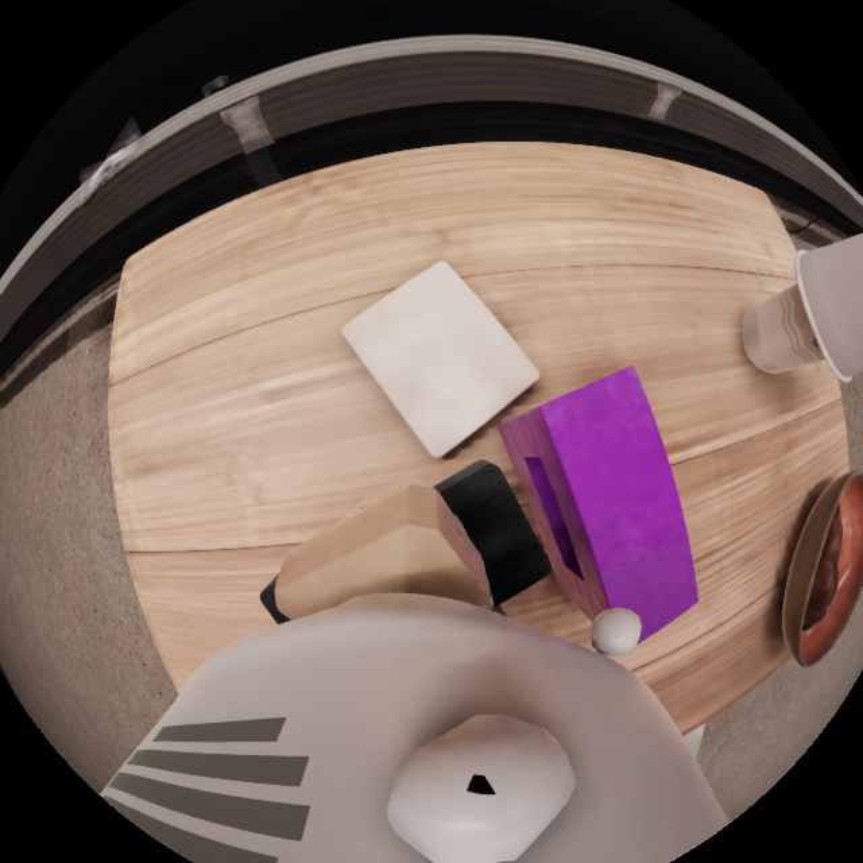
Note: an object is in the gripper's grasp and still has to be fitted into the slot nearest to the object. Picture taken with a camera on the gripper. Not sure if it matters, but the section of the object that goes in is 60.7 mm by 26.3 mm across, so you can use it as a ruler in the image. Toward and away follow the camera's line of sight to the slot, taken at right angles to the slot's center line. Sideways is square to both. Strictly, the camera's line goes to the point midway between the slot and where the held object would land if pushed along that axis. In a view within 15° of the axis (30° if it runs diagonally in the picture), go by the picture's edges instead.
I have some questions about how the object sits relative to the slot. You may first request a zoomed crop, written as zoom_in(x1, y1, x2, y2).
zoom_in(420, 310, 730, 620)
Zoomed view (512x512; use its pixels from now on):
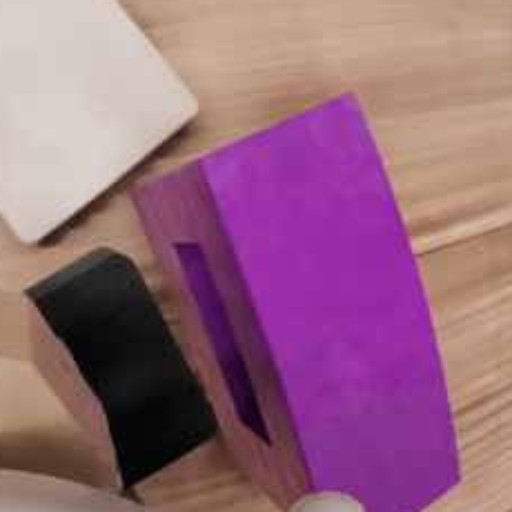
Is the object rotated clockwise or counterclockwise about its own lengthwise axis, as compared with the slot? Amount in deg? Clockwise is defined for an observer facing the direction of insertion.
clockwise, 6 degrees
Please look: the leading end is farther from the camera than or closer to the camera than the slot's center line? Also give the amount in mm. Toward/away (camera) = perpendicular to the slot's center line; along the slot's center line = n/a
Hard to tell from this view: probably between 5.0 mm closer and 7.0 mm farther. I'd look again from closer, or from another side.
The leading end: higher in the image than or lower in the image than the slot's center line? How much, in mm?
higher, 9.3 mm
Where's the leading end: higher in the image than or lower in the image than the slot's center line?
higher
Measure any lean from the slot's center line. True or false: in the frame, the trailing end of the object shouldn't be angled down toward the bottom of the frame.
True
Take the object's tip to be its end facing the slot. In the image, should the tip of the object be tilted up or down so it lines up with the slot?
down
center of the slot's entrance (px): (223, 343)
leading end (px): (166, 334)
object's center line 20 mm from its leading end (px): (106, 370)
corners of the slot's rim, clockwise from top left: (172, 242), (199, 243), (273, 449), (239, 420)
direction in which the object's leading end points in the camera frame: [0.86, -0.50, 0.03]
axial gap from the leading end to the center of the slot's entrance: 13.7 mm
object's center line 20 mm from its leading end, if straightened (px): (102, 362)
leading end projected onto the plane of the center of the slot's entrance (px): (209, 314)
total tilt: 8 degrees
